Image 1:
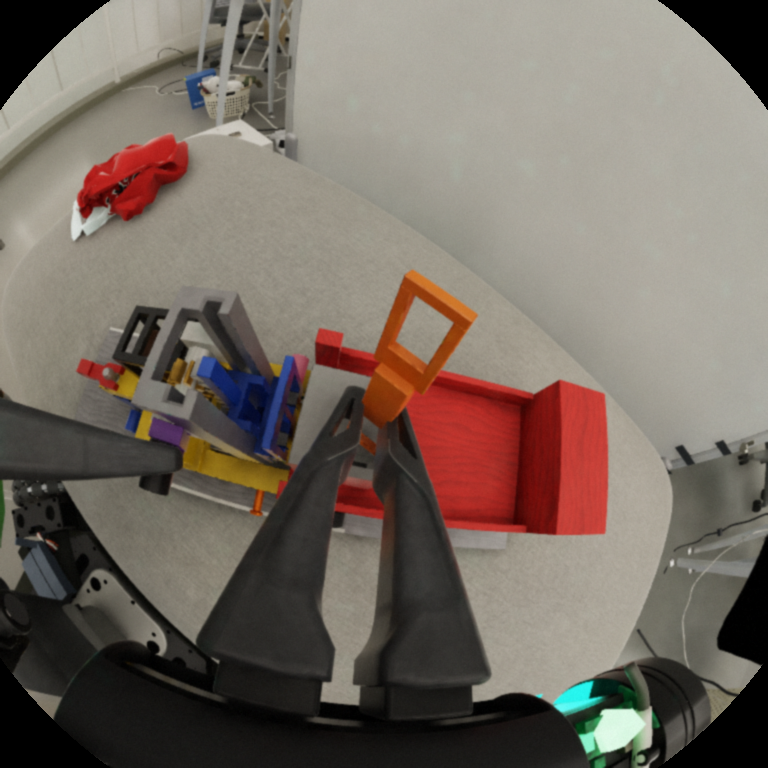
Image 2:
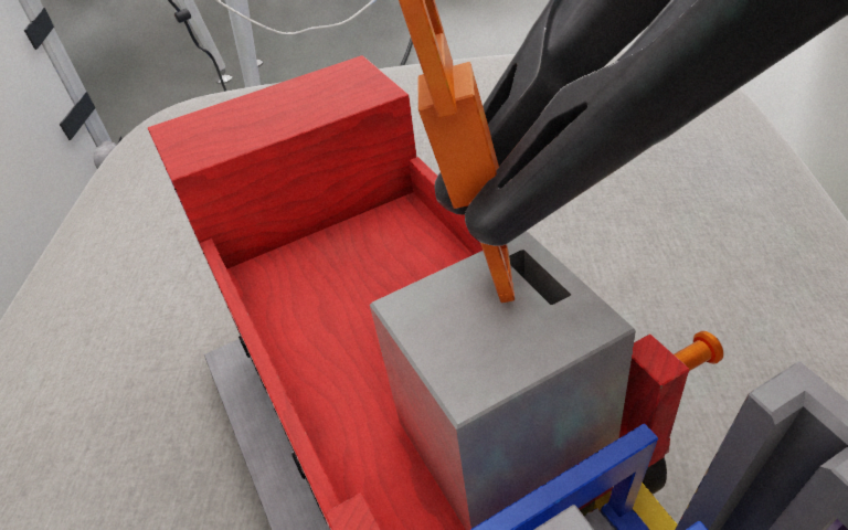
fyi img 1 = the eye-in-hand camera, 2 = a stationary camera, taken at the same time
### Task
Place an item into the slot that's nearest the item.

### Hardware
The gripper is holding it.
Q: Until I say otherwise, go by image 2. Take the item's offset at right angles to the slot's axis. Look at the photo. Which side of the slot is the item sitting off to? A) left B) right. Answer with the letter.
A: A
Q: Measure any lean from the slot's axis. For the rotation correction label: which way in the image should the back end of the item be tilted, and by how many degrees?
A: Right, 10°
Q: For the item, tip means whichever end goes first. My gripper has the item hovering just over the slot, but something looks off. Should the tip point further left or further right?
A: Further left.
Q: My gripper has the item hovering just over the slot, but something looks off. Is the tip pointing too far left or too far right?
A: Too far right.
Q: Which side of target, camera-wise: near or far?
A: Near.
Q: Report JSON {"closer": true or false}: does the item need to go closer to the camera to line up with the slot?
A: {"closer": false}
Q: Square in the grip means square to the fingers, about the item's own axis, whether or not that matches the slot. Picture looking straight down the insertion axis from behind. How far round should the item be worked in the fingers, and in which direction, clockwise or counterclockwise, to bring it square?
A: 28° counterclockwise
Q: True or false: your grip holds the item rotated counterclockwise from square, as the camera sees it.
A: False
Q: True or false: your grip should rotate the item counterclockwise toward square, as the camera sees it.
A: True
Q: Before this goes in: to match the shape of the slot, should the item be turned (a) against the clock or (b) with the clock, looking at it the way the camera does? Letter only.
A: a
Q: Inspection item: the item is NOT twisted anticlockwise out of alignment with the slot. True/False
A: True
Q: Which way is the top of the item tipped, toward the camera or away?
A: toward
